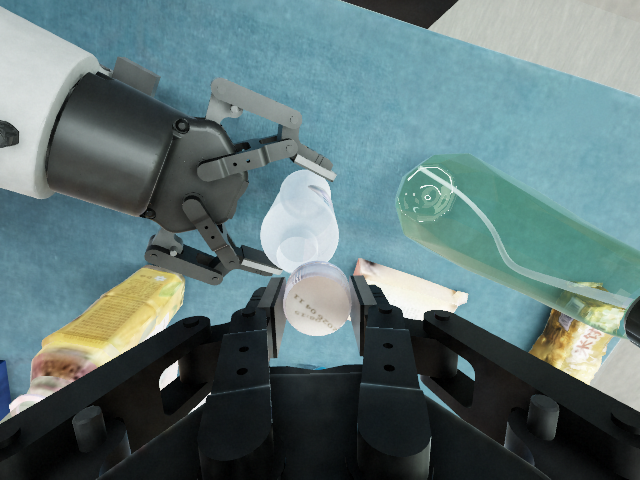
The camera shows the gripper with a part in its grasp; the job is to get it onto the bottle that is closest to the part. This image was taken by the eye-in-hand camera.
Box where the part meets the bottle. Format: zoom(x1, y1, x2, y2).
zoom(210, 210, 350, 350)
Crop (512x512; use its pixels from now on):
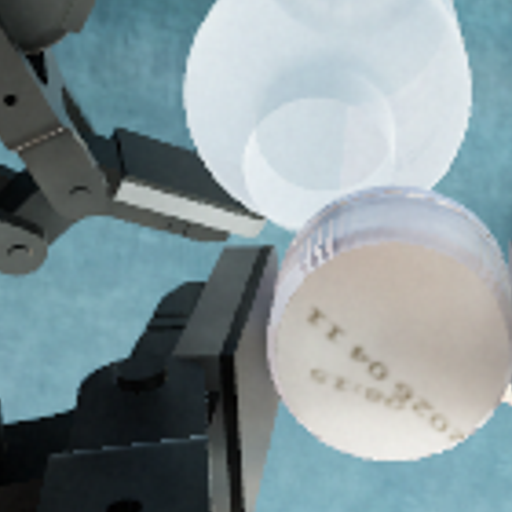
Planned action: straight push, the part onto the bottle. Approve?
No. Swing the part's rear end 7 deg farther from the camera, pivoting on its leading end. Move the part 12 mm left and 6 mm closer to the camera. Then guide it straight on.
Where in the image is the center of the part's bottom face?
[393, 296]
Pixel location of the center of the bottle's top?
[318, 168]
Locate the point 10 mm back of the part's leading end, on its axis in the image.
[393, 325]
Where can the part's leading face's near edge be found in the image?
[399, 184]
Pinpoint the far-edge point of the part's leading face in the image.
[388, 404]
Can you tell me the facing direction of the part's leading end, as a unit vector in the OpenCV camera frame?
[-0.01, -0.21, 0.98]
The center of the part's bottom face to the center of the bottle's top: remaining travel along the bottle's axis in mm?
33 mm
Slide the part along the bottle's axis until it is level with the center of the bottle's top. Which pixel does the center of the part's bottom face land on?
[390, 201]
